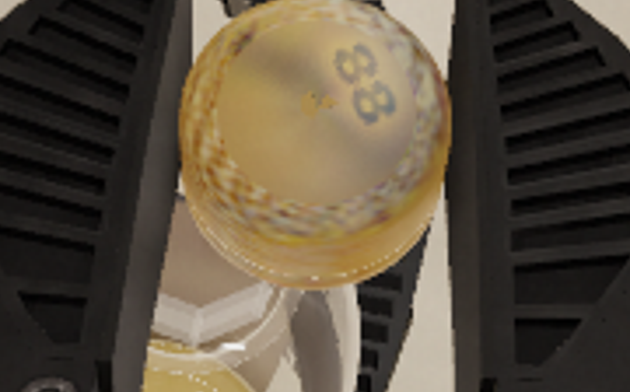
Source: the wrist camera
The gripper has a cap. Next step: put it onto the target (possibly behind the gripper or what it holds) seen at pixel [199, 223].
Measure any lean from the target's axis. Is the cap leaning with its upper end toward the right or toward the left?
Its upper end is leaning toward the left.
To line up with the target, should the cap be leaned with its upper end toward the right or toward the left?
Its upper end should be leaned toward the right.
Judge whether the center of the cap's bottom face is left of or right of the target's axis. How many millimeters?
Right, 11.8 mm
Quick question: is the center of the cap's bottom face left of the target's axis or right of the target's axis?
Right
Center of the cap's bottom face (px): (313, 165)
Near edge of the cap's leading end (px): (284, 288)
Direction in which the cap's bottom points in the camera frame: [-0.08, 0.43, 0.90]
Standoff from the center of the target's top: 23.7 mm
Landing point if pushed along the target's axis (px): (292, 230)
